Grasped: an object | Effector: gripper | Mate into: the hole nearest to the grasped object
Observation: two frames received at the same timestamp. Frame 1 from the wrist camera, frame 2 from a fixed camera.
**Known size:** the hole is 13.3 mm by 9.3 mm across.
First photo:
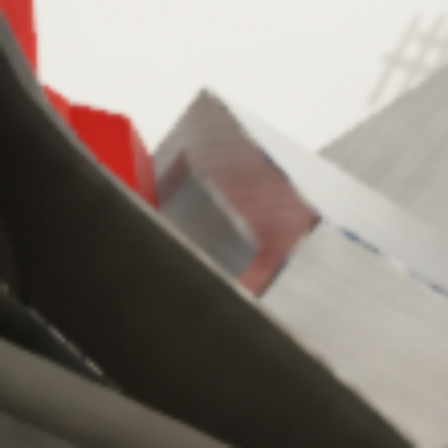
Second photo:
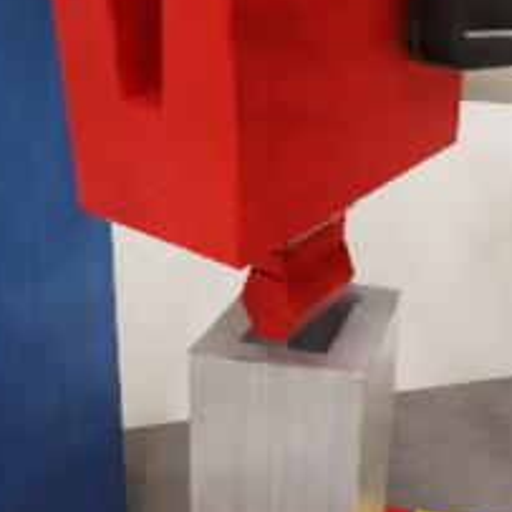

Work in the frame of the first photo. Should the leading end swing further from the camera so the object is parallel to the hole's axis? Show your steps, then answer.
If it were straight, the object would be seen about 55° from end-on
It's seen about 60° from end-on
Its back end leans 60 - 55 = 5° further from the camera, so its leading end points nearer to the camera
So: Yes

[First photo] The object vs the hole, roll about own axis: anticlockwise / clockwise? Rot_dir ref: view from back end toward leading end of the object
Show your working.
Across its leading end, its midline runs from [118, 245] to [166, 204]
Matched to the hole, that would run from [120, 252] to [163, 197]
So it's rolled about 20° clockwise
So: Clockwise

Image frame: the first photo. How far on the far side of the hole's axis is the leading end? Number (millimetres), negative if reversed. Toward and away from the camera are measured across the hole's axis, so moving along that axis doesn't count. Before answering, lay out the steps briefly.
The first photo: leading end at [142, 225], hole at [176, 253]
The second photo: leading end at [300, 315], hole at [306, 316]
Let g be the gap along the axis, d the offset away from the first photo's camera, and s the offset downward in the first photo
s ≈ -0.5 mm
In the first photo it looks 3.4 mm out along the axis: 0.81 g + 0.59 d = 3.4
In the second photo it looks 0.2 mm out along the axis: 0.87 g - 0.5 d - 0.03 s = 0.2
Solving: g = 2.0 mm, d = 3.1 mm
So: 3.1

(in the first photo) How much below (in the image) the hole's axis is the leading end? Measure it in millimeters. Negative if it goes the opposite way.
-0.5

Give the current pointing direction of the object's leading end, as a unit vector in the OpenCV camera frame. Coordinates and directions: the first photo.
[0.75, 0.52, 0.41]

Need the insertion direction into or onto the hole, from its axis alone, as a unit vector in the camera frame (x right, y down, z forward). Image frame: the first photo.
[0.73, 0.49, 0.48]

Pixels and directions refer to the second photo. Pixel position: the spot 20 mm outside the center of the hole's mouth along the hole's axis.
[311, 170]

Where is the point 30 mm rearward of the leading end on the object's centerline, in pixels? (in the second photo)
[298, 83]

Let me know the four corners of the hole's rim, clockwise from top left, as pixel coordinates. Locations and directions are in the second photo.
[286, 285], [360, 296], [329, 352], [244, 339]

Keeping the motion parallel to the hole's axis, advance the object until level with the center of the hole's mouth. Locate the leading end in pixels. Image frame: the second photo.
[299, 329]

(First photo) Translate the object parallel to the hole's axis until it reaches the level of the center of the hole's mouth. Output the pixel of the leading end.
[159, 235]

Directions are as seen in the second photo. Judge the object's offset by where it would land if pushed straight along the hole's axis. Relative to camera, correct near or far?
Far

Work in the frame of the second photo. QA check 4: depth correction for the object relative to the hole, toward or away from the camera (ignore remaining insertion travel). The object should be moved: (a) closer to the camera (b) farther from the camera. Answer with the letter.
b
